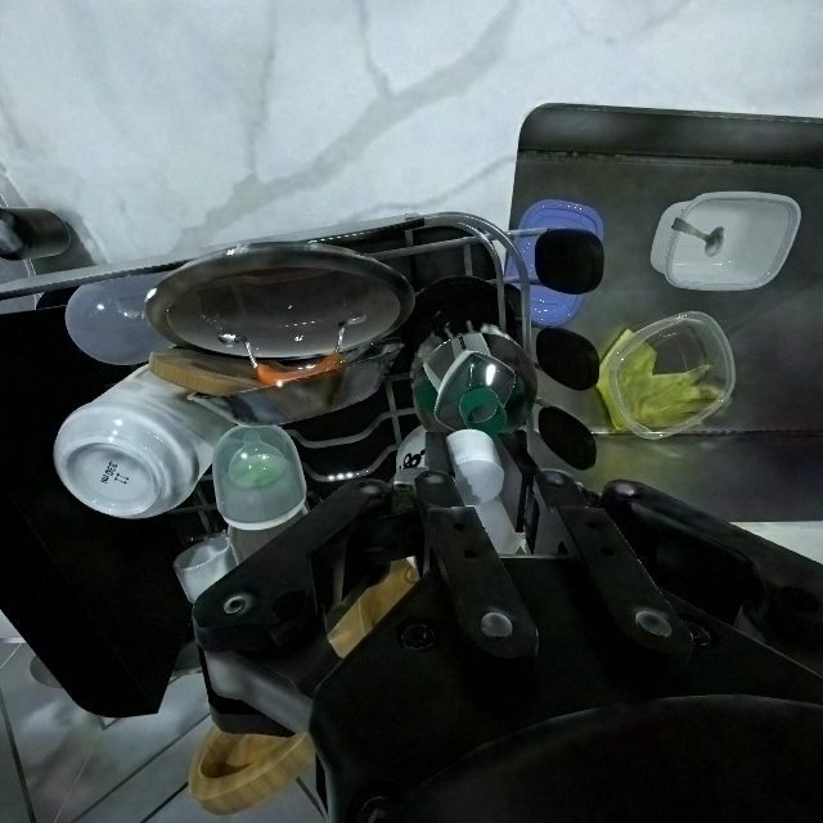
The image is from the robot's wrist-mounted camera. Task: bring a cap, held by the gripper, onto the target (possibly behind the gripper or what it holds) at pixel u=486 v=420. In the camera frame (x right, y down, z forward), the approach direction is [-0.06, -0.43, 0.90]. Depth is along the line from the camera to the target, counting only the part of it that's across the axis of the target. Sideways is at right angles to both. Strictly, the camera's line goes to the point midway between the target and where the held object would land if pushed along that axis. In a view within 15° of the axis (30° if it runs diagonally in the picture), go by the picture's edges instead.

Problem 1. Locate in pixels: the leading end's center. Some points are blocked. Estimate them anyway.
[466, 452]
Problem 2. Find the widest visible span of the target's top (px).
43
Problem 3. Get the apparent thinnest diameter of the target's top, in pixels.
37
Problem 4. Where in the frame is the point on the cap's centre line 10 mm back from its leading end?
[470, 469]
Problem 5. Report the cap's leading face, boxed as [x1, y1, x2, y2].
[437, 428, 495, 475]
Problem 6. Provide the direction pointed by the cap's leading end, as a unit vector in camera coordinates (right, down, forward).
[-0.05, -0.54, 0.84]
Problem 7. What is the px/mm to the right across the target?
2.1
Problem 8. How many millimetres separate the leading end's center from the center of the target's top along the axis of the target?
35.5 mm
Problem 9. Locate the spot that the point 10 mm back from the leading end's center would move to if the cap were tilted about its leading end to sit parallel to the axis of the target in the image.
[470, 466]
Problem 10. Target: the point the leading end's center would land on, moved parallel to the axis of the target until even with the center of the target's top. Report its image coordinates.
[453, 414]
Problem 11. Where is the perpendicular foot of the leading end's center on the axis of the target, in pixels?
[505, 459]
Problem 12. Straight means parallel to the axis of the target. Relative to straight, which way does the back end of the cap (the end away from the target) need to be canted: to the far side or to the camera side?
Camera side
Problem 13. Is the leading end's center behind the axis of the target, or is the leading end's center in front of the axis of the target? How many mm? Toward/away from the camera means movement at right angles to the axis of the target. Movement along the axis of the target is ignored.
9.6 mm in front
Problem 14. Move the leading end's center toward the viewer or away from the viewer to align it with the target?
Away
